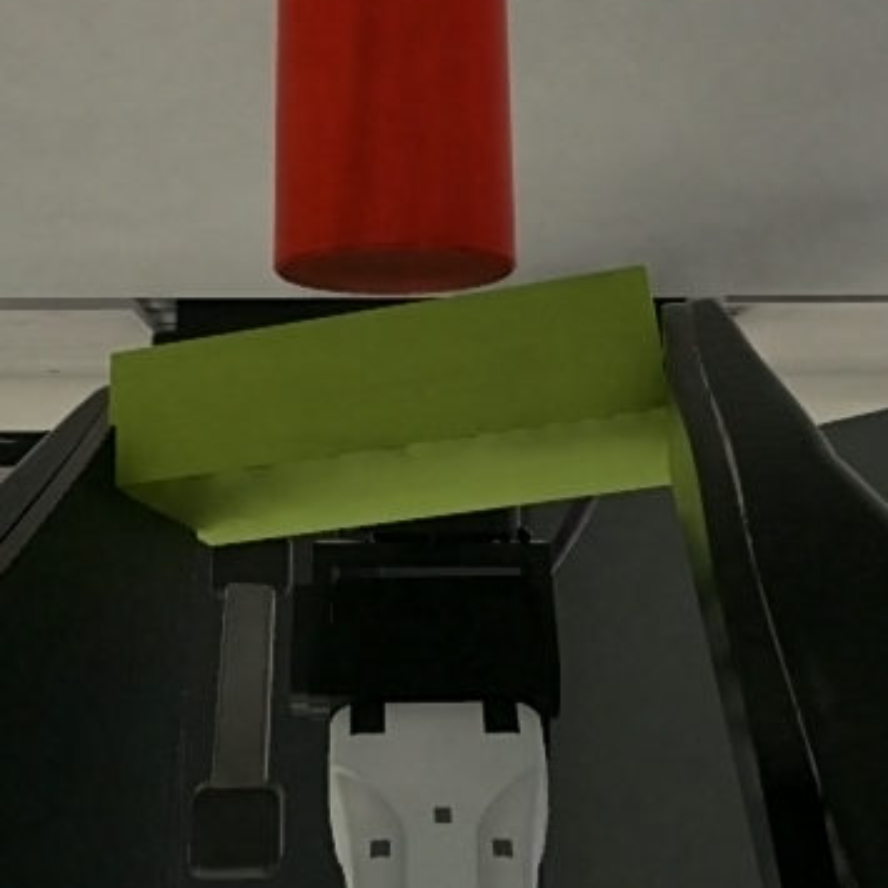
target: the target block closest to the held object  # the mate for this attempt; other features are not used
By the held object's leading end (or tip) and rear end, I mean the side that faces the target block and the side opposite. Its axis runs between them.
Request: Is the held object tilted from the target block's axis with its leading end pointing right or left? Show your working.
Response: Leading end at (399, 355)
10 mm back along its center line: (407, 454)
If it were straight, that would be at (401, 458)
The difference has a component of 6.7 px right
At about 10.4 px/mm, that's 6.7 / 10.4 = 0.6 mm
Its rear end leans asin(0.6 / 10) = 3° that way, so its leading end points left
Answer: left

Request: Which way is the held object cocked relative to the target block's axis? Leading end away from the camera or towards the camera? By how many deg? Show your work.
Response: If it were straight, the held object would be seen about 82° from end-on
It's seen about 69° from end-on
Its rear end leans 82 - 69 = 13° towards the camera, so its leading end points away from the camera
Answer: away, 13 deg

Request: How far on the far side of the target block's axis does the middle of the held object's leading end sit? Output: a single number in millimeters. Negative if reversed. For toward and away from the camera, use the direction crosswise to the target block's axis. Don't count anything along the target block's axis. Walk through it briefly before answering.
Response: Leading end at (399, 355), target block at (394, 273)
Gap along the axis ≈ 8.3 mm
Pushed straight on, it lands at (398, 273)
Its miss has a component of 0.4 px towards the camera
Scale that way ≈ 1.97 px/mm
Offset = 0.4 / 1.97 = 0.2 mm
Answer: -0.2
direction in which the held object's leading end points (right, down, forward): [-0.07, -0.88, 0.47]
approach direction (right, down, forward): [-0.01, -0.97, 0.25]
